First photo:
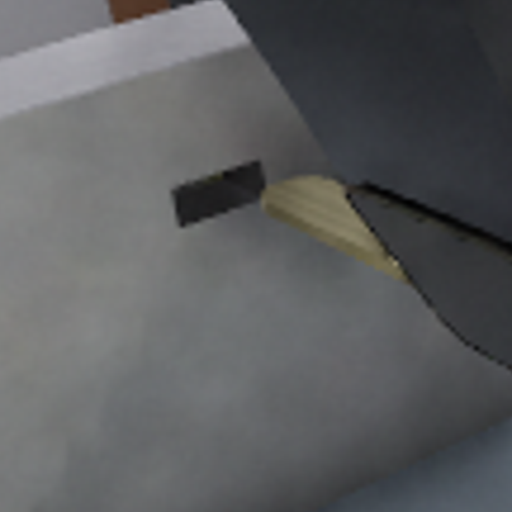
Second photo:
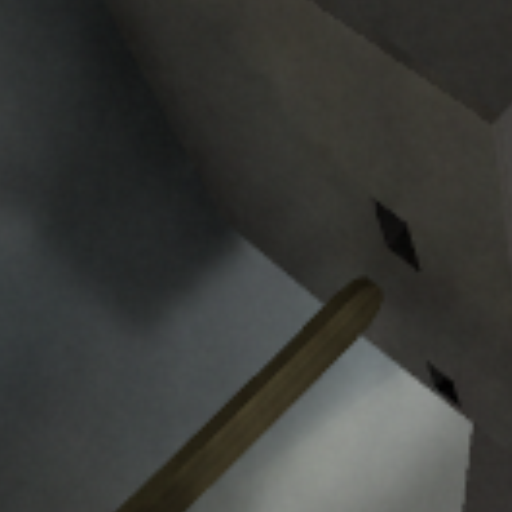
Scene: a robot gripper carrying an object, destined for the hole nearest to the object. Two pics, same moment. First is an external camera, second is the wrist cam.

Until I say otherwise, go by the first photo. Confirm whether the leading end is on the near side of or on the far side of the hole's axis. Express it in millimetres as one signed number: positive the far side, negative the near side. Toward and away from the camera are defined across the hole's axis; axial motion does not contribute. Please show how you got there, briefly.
The first photo: leading end at x=279, y=188, hole at x=220, y=193
The second photo: leading end at x=376, y=286, hole at x=396, y=236
Let g be the gap along the axis, d the offset away from the first photo's camera, and s the offset downward in the first photo
s ≈ -3.4 mm
In the first photo it looks 6.3 mm out along the axis: 0.57 g + 0.82 d + 0.02 s = 6.3
In the second photo it looks 5.6 mm out along the axis: 0.97 g + 0.23 d - 0.05 s = 5.6
Solving: g = 4.5 mm, d = 4.6 mm
=> 4.6

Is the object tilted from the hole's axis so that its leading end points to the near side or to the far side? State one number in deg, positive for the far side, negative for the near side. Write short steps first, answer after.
Leading end at x=279, y=188
10 mm back along its center line: x=330, y=210
If it were straight, that would be at x=329, y=210
The difference has a component of 0.7 px to the far side
At about 6.85 px/mm, that's 0.7 / 6.85 = 0.1 mm
Its rear end leans asin(0.1 / 10) = 1° that way, so its leading end points to the near side
=> -1

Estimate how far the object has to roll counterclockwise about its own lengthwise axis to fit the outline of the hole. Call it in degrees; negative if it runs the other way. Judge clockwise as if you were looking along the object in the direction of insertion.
-1
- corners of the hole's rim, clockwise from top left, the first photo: x=171, y=189, x=261, y=159, x=267, y=198, x=178, y=228
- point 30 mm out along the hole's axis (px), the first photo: x=377, y=266
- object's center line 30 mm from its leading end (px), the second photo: x=182, y=480
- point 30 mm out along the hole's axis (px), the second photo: x=198, y=439
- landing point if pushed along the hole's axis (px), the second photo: x=403, y=258
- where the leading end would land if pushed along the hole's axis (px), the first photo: x=259, y=180

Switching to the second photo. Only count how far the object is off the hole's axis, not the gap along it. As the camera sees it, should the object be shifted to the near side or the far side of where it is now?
the near side

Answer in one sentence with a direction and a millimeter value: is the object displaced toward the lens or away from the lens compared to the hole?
It is displaced 5.3 mm away from the lens.

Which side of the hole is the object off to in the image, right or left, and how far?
Right, 2.2 mm

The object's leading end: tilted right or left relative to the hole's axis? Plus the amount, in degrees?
0°

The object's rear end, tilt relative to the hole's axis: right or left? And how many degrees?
0°
